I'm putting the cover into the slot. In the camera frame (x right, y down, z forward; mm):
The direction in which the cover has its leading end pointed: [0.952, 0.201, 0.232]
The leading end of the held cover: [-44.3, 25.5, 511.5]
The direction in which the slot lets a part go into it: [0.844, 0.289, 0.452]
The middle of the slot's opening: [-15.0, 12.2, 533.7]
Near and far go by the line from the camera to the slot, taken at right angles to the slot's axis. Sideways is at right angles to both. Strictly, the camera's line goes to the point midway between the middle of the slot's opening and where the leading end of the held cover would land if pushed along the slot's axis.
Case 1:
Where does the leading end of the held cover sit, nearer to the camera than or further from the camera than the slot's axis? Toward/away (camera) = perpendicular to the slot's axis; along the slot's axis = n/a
nearer
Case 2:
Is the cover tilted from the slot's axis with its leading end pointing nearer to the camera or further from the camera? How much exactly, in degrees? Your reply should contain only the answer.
nearer, 14 degrees
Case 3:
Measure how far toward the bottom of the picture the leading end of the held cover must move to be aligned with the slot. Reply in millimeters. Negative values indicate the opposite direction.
-22.5
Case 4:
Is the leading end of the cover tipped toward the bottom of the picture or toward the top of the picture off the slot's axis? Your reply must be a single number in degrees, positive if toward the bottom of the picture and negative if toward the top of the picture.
-6
